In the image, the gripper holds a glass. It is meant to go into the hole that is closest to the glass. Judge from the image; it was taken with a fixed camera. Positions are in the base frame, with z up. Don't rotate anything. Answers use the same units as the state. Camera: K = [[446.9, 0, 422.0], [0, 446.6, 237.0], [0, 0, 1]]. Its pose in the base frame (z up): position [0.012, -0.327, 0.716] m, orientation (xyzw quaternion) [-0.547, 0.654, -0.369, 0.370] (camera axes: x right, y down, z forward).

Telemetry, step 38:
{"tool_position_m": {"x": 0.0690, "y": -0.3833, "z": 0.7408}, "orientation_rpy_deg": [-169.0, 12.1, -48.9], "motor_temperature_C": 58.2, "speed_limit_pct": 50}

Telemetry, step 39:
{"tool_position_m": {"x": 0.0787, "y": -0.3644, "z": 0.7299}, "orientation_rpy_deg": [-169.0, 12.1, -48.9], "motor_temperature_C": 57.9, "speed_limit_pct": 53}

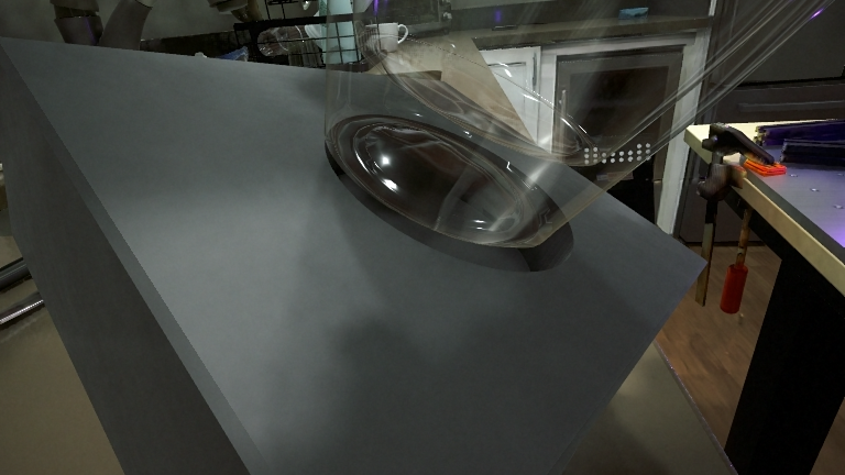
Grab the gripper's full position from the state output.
{"x": 0.0787, "y": -0.3644, "z": 0.7299}

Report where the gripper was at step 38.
{"x": 0.0690, "y": -0.3833, "z": 0.7408}
